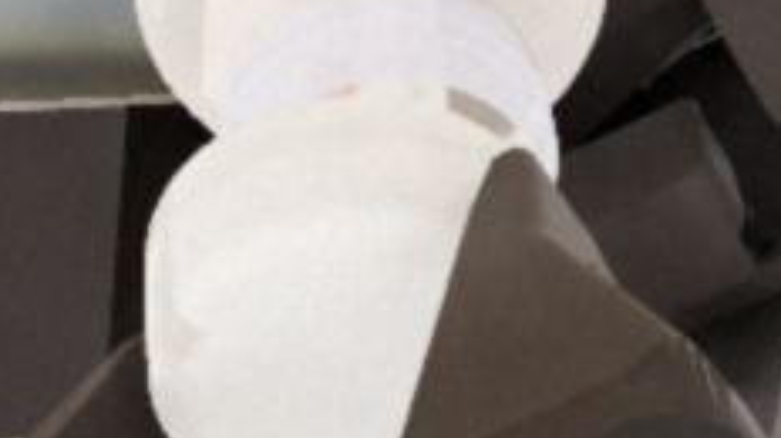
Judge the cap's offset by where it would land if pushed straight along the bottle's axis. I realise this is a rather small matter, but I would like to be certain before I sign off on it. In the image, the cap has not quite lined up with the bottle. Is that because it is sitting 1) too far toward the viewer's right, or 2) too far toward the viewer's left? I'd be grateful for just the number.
2
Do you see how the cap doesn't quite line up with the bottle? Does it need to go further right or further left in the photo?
It needs to go further right.
